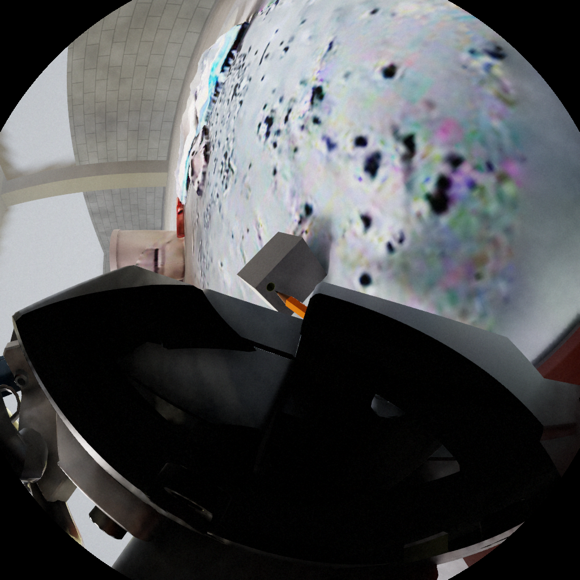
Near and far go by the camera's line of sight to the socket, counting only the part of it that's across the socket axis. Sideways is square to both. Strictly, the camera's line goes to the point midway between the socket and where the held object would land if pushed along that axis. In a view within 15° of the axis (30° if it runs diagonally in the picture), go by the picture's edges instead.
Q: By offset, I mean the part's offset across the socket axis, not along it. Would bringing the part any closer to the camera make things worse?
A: No
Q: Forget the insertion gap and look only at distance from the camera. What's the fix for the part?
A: Move it toward the camera.
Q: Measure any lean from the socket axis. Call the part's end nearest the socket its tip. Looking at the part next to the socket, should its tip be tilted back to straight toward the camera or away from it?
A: Its tip should be tilted back away from the camera.
